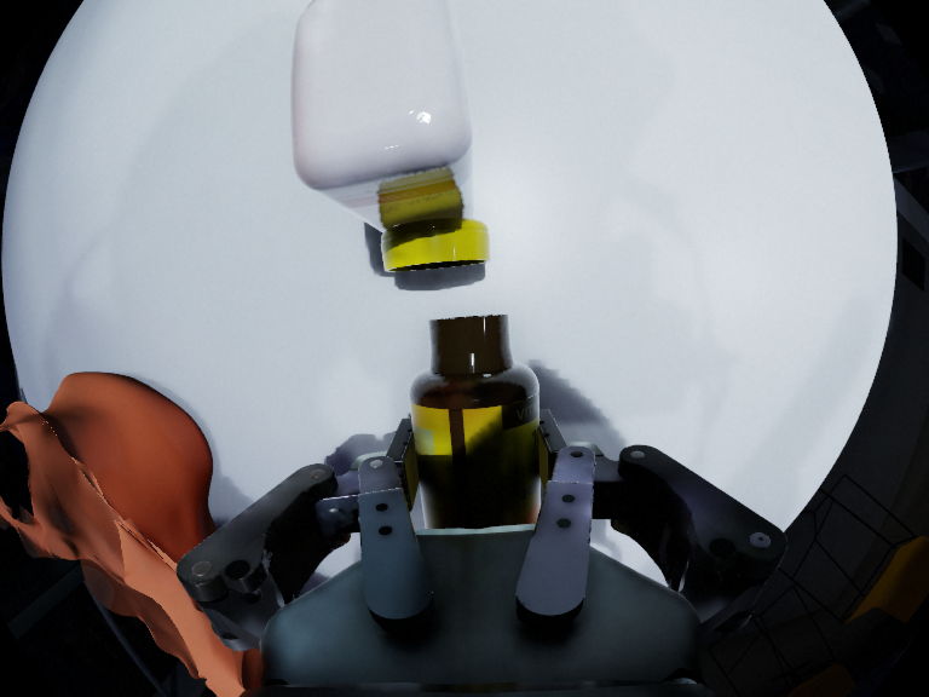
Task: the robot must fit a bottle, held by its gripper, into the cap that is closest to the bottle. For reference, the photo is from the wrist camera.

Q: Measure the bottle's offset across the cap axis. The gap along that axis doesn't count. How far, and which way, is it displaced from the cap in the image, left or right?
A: 9.7 mm right
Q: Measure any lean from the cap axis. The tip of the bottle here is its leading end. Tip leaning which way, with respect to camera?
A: Away from the camera.
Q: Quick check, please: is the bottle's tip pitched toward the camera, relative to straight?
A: No
